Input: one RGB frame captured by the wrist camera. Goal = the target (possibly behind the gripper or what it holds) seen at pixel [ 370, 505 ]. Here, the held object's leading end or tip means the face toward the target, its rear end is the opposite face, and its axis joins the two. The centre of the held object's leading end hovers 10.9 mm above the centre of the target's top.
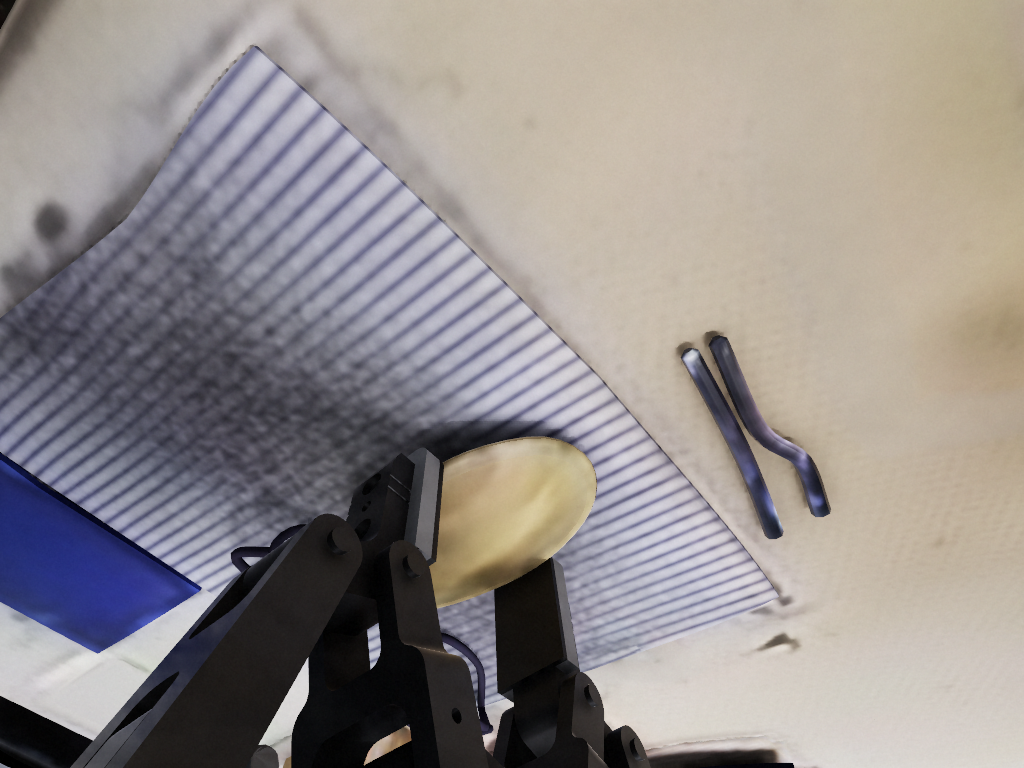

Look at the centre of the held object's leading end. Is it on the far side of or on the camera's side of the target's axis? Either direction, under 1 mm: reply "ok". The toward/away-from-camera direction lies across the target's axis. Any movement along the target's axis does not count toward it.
camera's side
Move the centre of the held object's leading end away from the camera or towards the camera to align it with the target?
away
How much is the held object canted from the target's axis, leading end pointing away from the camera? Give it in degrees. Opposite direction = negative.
10.4
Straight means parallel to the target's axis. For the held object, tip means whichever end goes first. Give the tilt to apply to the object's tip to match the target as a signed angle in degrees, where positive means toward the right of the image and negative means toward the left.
+10.2°
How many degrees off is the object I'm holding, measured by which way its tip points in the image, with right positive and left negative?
-10.2°
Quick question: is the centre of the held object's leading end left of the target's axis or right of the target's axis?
right
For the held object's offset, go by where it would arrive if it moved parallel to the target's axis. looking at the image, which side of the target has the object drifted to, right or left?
right
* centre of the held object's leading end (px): [474, 520]
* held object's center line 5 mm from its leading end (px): [476, 531]
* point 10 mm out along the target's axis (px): [361, 529]
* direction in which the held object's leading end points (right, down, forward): [-0.13, -0.46, 0.88]
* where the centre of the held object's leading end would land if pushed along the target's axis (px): [479, 494]
